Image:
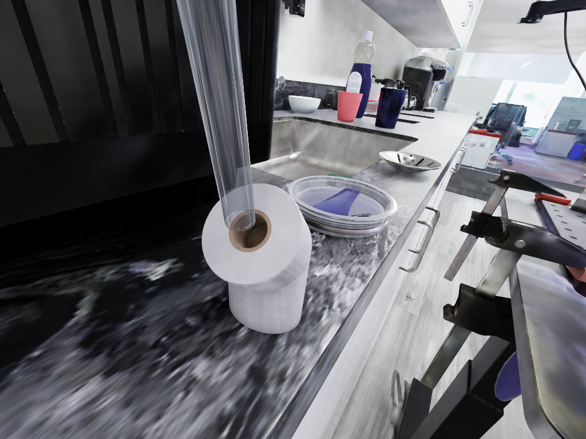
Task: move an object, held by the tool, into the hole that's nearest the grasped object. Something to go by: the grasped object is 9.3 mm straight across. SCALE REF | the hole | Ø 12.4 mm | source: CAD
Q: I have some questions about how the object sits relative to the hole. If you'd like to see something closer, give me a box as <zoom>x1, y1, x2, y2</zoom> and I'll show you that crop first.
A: <zoom>140, 120, 300, 280</zoom>
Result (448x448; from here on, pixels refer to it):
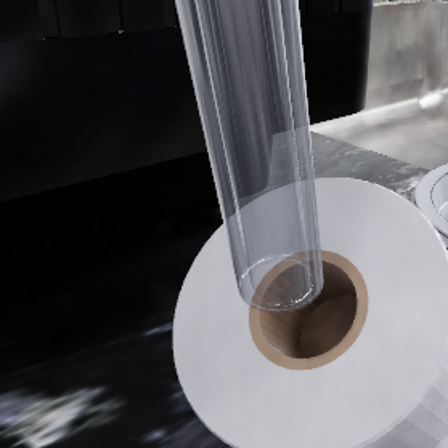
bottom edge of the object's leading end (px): [275, 313]
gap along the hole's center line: 7 mm
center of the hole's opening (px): [307, 308]

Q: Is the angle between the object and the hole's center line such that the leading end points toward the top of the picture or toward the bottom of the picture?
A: down
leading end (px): [281, 282]

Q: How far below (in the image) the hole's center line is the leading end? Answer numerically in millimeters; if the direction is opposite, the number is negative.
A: -1
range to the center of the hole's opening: 8.4 cm
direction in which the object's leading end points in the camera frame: [-0.04, 0.70, 0.71]
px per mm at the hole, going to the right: 7.9
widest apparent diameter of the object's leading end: 85 px
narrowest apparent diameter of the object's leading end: 59 px

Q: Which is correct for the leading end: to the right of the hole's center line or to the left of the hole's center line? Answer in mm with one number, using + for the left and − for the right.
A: 0
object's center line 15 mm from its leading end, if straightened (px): [213, 225]
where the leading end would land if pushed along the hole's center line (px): [305, 303]
